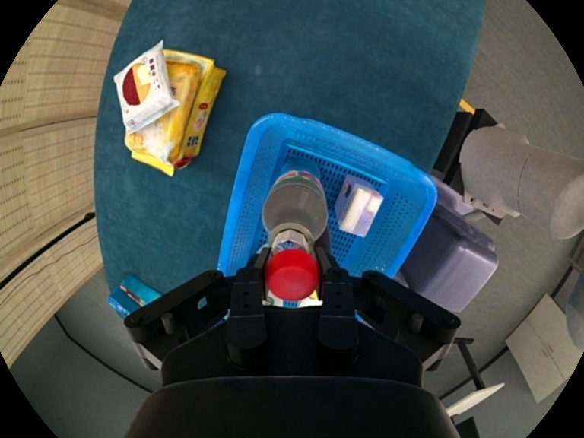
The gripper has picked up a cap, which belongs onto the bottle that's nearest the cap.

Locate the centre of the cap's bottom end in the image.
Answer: (292, 268)
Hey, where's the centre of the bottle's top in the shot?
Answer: (289, 254)
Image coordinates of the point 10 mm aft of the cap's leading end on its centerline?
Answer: (292, 279)
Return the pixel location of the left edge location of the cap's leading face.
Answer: (268, 266)
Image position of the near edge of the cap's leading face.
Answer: (295, 248)
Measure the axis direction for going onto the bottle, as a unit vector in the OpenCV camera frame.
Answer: [0.07, -0.42, 0.91]
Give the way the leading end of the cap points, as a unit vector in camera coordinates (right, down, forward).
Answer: [0.00, -0.43, 0.90]
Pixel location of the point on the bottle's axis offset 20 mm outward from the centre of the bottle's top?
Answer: (286, 273)
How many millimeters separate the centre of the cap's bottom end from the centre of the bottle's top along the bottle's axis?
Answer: 11.1 mm
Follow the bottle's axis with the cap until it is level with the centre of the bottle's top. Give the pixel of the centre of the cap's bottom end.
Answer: (293, 259)
